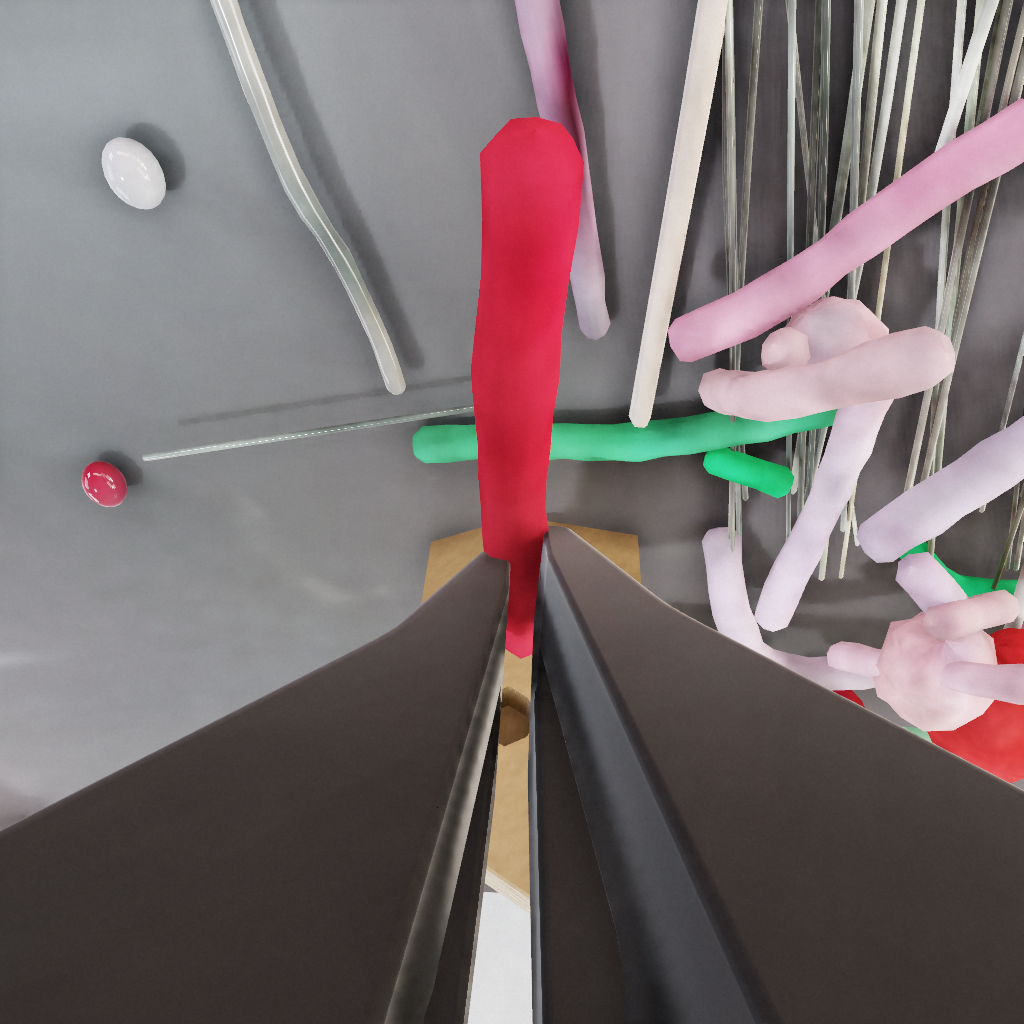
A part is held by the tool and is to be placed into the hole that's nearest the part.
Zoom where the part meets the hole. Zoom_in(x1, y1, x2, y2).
zoom_in(350, 510, 650, 810)
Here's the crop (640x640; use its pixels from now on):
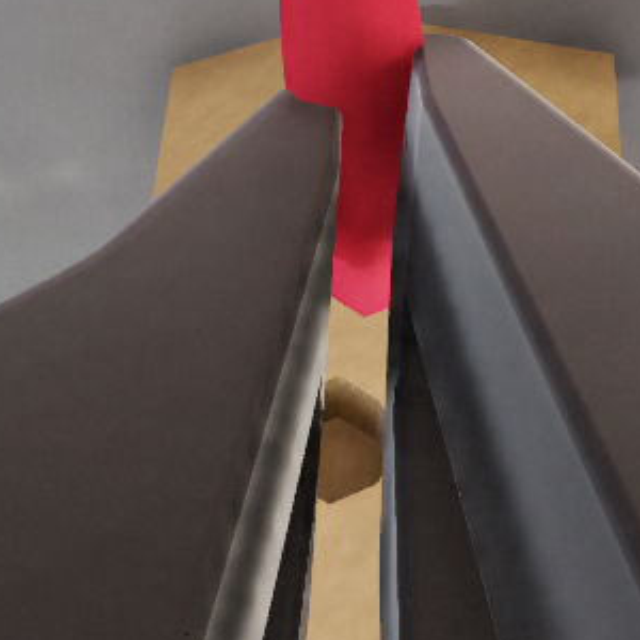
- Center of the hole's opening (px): (335, 439)
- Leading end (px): (368, 279)
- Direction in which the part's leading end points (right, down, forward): [0.00, 0.55, 0.84]
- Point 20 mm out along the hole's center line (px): (334, 354)
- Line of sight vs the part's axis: 25°
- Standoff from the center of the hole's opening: 34 mm
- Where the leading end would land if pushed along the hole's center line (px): (361, 441)
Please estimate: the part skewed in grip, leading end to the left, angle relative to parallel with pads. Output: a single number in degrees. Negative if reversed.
-2
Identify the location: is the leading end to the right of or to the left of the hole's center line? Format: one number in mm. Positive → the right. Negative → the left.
2
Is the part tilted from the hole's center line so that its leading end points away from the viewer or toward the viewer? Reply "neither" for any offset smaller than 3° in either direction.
Toward
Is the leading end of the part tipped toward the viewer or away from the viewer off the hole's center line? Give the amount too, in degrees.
4° toward
